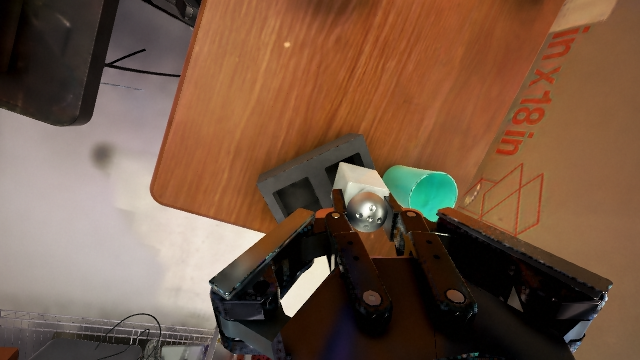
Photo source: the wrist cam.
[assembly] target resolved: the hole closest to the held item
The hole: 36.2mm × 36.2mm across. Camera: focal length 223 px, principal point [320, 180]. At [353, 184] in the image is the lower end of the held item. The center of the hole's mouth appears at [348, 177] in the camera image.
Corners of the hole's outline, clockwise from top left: [324, 168], [359, 151], [371, 185], [338, 201]
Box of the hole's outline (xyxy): [324, 151, 371, 201]
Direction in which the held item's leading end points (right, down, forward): [0.02, -0.24, 0.97]
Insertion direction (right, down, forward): [-0.18, -0.23, 0.95]
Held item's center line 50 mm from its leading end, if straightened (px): [376, 201]
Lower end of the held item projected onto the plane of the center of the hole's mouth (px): [351, 182]
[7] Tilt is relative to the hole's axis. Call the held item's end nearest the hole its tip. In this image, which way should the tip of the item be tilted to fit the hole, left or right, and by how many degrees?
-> Left, 11.9 degrees
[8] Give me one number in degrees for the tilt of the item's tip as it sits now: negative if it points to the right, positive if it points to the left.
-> -11.9°
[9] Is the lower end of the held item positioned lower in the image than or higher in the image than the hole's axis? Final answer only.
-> Lower
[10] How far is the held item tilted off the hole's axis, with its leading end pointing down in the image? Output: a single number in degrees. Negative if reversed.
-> -0.1
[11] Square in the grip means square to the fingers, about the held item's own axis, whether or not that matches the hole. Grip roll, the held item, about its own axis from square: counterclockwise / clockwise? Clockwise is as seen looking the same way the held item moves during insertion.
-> Clockwise
